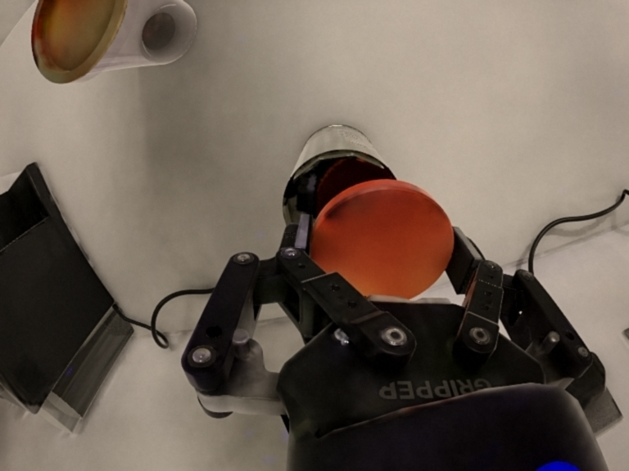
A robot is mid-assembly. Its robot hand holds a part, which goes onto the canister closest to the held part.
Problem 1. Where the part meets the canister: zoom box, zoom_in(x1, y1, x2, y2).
zoom_in(230, 70, 510, 350)
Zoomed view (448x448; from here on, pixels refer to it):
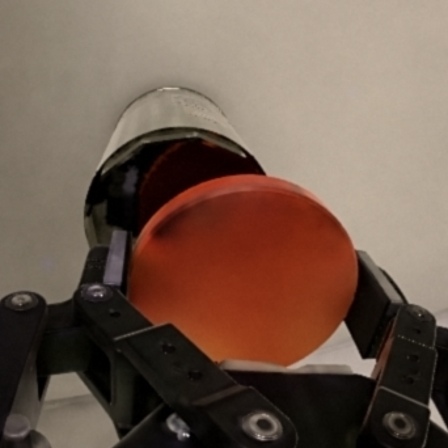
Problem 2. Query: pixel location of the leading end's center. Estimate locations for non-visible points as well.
(240,279)
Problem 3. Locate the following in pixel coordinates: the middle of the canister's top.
(181,232)
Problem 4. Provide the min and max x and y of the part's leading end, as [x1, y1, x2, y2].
[128, 174, 347, 360]
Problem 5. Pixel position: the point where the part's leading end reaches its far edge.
(252,357)
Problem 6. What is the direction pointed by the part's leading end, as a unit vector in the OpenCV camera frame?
[0.05, -0.55, 0.84]
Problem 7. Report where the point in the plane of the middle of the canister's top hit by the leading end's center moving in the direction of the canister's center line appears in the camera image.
(234,257)
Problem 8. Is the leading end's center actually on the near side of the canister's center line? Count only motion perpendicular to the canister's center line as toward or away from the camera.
no
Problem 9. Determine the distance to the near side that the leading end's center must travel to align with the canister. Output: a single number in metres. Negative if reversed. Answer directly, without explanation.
0.0142
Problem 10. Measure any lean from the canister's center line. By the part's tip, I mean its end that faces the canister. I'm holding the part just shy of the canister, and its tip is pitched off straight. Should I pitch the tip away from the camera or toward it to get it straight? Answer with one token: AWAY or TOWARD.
AWAY
